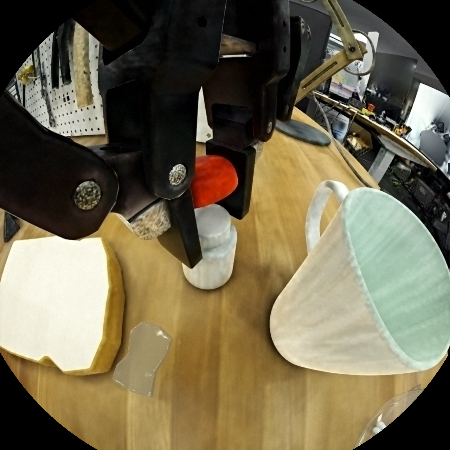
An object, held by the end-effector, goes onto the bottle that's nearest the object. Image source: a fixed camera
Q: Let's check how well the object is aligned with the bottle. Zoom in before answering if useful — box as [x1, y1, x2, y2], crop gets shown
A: [140, 130, 260, 250]
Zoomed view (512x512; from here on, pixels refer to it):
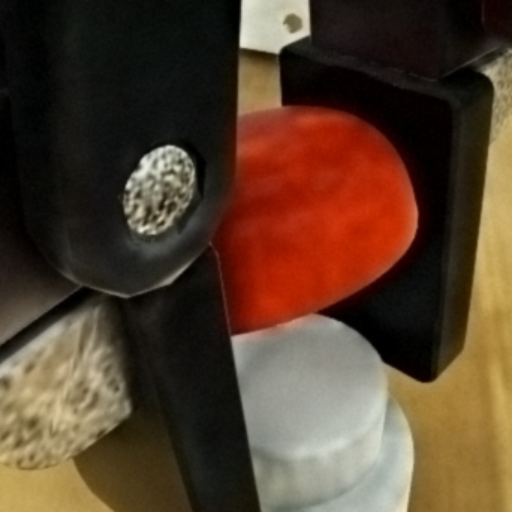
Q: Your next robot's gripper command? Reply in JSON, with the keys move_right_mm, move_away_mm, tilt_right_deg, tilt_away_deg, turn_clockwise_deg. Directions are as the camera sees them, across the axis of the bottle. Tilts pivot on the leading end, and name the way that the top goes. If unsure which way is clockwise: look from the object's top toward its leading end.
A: {"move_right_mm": 2.8, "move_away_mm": 0.0, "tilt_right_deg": 15, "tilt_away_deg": -13, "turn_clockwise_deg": 0}
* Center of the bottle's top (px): (290, 375)
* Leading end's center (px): (262, 251)
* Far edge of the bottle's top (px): (289, 306)
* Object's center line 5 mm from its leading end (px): (248, 204)
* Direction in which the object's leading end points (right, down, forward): [0.20, 0.77, 0.61]
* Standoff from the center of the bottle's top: 17 mm
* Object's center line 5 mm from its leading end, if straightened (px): (262, 208)
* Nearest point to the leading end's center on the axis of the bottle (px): (292, 251)
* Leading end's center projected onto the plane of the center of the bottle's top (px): (264, 375)
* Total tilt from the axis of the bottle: 20°
